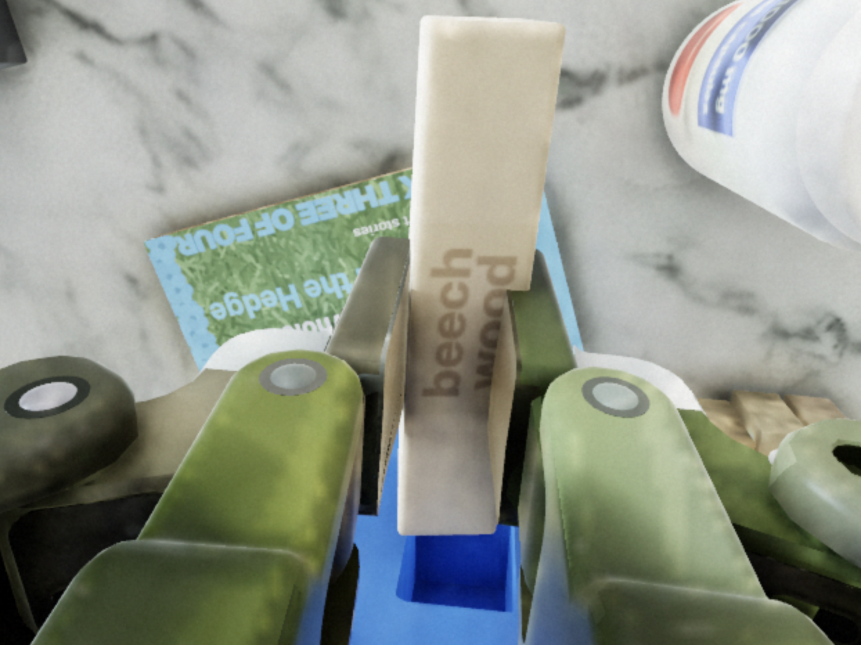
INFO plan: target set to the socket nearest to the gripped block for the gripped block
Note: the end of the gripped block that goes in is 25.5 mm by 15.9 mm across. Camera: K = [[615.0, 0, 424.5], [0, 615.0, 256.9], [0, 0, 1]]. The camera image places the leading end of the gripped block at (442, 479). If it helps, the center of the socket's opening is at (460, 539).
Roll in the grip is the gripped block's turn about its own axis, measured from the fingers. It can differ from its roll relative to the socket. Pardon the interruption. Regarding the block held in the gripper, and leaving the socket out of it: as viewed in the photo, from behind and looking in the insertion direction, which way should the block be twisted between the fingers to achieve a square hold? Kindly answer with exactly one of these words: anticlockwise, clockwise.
clockwise

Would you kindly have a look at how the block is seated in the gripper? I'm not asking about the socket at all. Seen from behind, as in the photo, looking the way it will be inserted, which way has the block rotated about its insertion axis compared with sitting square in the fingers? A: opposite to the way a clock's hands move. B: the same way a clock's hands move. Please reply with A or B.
A

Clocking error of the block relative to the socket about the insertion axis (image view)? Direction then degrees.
CCW 9 deg

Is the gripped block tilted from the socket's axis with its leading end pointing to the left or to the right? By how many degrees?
left, 1°

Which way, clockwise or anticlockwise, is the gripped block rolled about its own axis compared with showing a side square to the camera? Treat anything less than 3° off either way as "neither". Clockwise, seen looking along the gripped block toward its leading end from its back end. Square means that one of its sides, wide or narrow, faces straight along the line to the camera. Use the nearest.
anticlockwise

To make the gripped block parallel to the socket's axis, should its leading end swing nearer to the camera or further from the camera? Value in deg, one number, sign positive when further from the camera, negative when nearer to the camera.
-5
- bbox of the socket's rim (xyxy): [394, 482, 517, 613]
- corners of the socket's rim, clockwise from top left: (417, 482), (513, 491), (517, 613), (394, 599)
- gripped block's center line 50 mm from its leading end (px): (456, 201)
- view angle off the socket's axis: 48°
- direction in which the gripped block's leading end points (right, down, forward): [-0.03, 0.92, 0.38]

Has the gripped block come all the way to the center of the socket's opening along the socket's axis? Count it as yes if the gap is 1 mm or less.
no
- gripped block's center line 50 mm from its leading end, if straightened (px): (453, 194)
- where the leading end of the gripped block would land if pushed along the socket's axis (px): (440, 538)
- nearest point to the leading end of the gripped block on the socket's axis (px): (463, 480)
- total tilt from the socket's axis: 5°
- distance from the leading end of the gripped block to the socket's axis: 0.37 cm
